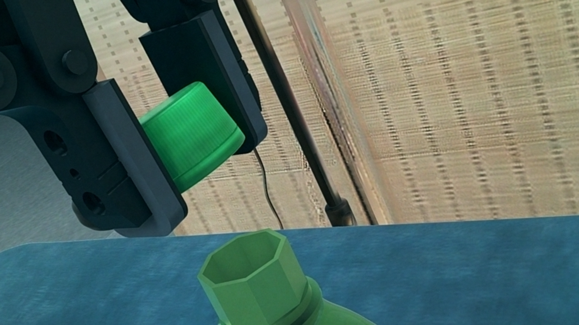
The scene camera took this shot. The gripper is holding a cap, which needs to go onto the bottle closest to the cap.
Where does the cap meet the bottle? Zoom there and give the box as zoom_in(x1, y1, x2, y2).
zoom_in(50, 5, 370, 325)
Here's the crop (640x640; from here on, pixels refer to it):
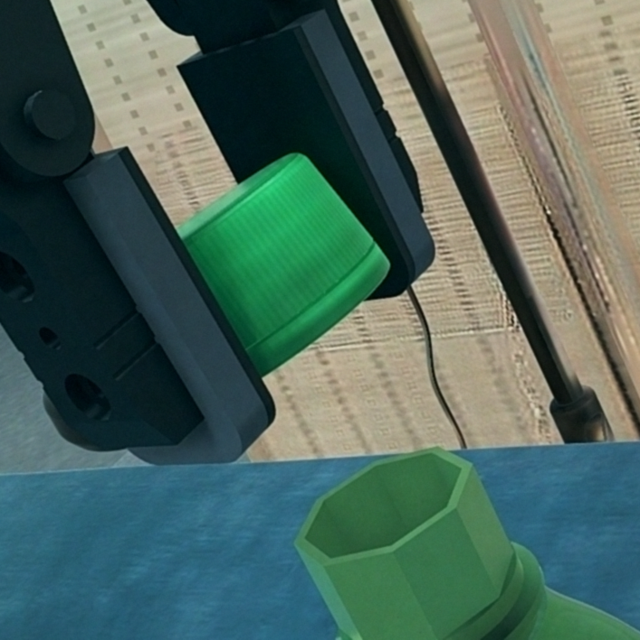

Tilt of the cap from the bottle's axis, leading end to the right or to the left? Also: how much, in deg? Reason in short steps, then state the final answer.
Leading end at (291, 334)
10 mm back along its center line: (244, 270)
If it were straight, that would be at (257, 266)
The difference has a component of 13.6 px to the left
At about 8.15 px/mm, that's 13.6 / 8.15 = 1.7 mm
Its top leans asin(1.7 / 10) = 10° that way, so its leading end points to the right
Answer: Right, 10 degrees

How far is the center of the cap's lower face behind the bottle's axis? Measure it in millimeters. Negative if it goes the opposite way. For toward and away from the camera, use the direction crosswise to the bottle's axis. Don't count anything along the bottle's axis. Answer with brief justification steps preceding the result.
Leading end at (291, 334), bottle at (383, 503)
Gap along the axis ≈ 25.0 mm
Pushed straight on, it lands at (372, 493)
Its miss has a component of 14.2 px away from the viewer
Scale that way ≈ 3.44 px/mm
Offset = 14.2 / 3.44 = 4.1 mm
Answer: +4.1

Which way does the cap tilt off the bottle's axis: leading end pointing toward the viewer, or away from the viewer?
Toward
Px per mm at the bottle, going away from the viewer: 3.5
